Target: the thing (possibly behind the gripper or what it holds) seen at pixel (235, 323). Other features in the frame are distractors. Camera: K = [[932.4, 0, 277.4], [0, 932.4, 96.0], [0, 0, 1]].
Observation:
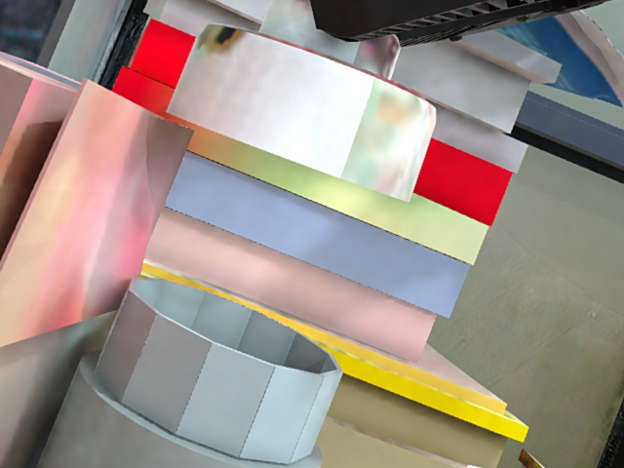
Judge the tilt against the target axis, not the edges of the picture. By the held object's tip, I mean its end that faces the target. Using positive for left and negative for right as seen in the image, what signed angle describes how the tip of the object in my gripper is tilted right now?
-2°
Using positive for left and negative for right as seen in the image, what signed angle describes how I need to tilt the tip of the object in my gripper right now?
2°
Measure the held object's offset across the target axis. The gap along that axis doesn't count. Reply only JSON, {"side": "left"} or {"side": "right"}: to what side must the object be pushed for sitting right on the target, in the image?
{"side": "right"}
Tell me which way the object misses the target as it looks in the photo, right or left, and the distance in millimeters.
Left, 3.6 millimeters
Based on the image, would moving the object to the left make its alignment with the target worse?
Yes
